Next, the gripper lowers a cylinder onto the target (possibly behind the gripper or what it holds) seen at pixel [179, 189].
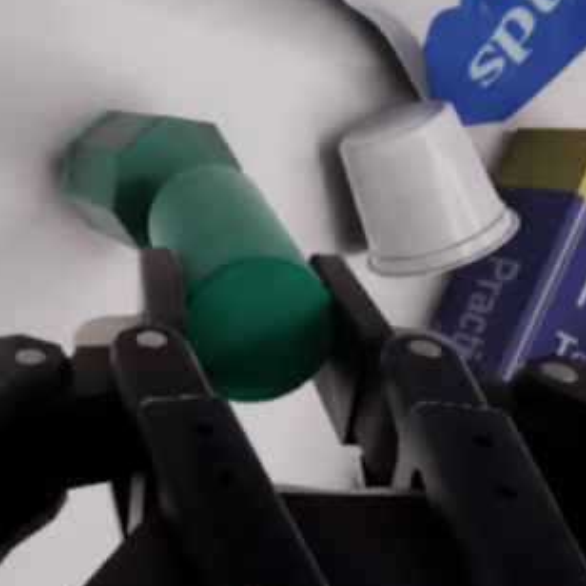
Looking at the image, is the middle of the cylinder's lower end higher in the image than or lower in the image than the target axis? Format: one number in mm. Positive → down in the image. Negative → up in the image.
5.7
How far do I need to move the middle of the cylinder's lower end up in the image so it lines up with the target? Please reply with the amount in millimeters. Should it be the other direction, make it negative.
5.7
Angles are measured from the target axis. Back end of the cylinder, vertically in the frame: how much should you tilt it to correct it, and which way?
13.9°, up
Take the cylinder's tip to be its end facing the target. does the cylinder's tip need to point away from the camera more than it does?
no
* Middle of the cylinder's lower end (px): (207, 221)
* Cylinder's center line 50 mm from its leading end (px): (244, 300)
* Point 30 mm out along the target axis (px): (239, 206)
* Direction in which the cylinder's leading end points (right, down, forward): [-0.03, -0.34, 0.94]
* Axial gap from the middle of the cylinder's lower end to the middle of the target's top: 18.3 mm
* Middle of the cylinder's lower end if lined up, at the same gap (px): (214, 199)
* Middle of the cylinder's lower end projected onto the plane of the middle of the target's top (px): (173, 209)
